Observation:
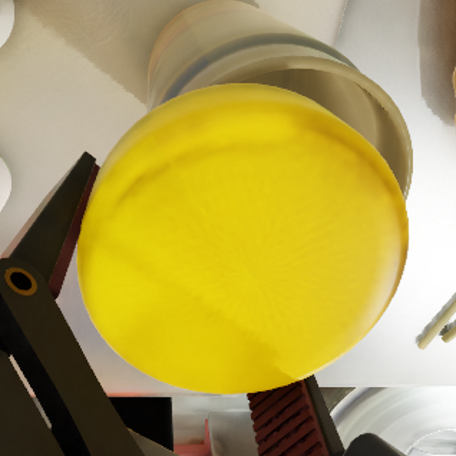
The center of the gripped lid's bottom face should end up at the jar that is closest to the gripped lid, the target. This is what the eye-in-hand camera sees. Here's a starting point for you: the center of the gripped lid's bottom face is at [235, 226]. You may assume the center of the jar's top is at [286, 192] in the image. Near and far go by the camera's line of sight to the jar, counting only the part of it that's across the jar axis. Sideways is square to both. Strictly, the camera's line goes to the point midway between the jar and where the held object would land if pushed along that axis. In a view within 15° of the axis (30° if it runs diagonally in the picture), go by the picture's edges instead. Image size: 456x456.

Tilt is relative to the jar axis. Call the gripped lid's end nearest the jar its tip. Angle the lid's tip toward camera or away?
toward
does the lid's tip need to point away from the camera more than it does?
no
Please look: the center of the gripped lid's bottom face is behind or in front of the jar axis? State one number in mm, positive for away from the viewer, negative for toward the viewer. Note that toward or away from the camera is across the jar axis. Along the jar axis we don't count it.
+1.4
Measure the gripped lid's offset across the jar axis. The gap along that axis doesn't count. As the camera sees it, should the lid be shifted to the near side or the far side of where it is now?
the near side
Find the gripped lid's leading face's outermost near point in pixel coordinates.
[174, 96]
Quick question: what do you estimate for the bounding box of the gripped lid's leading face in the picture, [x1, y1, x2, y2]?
[89, 82, 372, 338]
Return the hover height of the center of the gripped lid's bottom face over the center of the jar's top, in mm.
4.7
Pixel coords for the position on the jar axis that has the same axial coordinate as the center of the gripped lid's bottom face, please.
[290, 199]
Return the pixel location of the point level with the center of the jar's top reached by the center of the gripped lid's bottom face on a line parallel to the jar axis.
[233, 219]
